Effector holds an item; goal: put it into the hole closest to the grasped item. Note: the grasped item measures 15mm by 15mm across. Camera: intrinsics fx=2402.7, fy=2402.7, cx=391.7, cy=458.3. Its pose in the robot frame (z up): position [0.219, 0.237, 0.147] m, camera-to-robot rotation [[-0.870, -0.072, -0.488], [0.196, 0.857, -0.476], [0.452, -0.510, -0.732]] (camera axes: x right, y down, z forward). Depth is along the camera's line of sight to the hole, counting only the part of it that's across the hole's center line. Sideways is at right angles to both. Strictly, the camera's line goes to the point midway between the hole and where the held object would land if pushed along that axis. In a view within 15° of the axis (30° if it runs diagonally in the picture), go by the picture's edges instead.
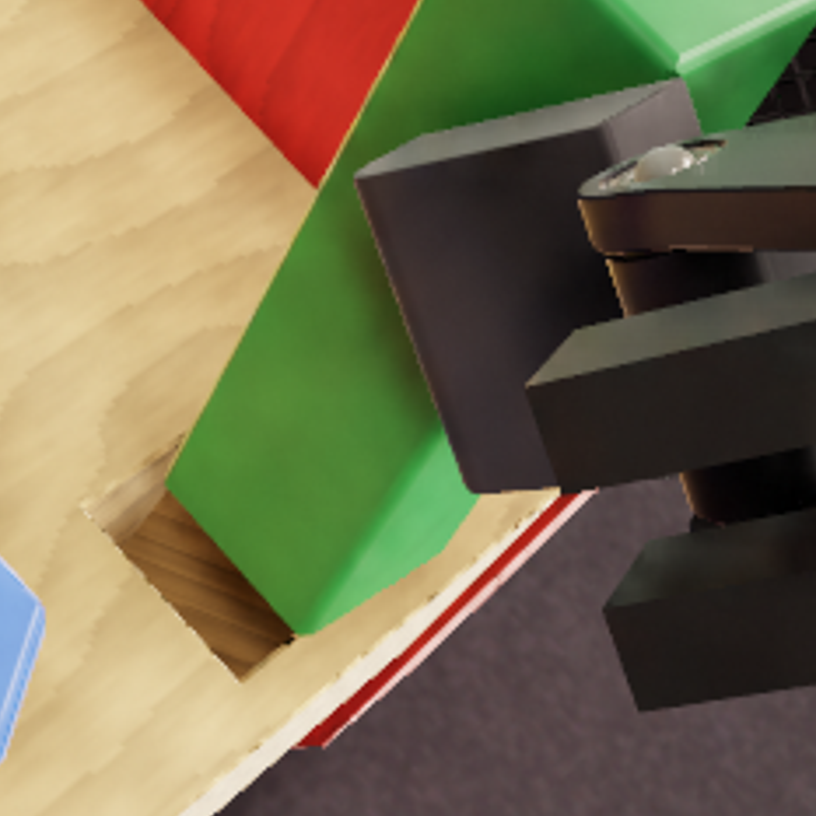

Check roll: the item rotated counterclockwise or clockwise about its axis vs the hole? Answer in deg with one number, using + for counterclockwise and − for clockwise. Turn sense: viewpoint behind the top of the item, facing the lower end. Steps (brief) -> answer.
Across its lower end, its midline runs from (230, 441) to (373, 600)
Matched to the hole, that would run from (223, 445) to (380, 596)
So it's rolled about 5° clockwise
=> -5
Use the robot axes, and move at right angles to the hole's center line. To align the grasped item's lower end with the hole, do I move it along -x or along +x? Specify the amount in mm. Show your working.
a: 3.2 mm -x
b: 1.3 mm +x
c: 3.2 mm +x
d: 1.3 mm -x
Move right ≈ -2.6 mm, along [-0.72, 0.69, 0.00]
Move to the far side ≈ -1.9 mm, along [-0.69, -0.72, 0.00]
x: -2.6 × -0.72 + -1.9 × -0.69 = 3.2 mm
=> c
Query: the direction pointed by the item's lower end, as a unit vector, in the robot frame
[-0.07, 0.08, -0.99]
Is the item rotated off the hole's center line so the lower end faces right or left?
right
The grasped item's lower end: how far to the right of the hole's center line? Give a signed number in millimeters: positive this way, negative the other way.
+2.6
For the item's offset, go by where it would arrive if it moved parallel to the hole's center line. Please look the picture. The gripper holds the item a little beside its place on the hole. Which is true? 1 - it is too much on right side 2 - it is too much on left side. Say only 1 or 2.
1
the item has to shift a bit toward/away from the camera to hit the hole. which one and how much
toward, 1.9 mm
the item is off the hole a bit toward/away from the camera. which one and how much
away, 1.9 mm
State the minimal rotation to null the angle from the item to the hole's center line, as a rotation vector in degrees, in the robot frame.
[-5, -4, 0]
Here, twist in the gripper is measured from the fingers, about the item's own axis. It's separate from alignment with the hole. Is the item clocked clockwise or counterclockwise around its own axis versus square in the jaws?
clockwise
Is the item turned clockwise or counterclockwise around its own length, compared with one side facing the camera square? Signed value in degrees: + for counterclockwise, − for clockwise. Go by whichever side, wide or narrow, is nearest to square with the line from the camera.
-21
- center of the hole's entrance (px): (236, 536)
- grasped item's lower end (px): (301, 520)
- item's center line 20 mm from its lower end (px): (414, 338)
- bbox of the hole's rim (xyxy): [84, 404, 379, 679]
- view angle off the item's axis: 41 deg
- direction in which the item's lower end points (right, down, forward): [-0.38, 0.58, 0.72]
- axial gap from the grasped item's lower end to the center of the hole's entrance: 3.5 mm
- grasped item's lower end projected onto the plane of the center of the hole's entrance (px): (279, 545)
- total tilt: 6 deg
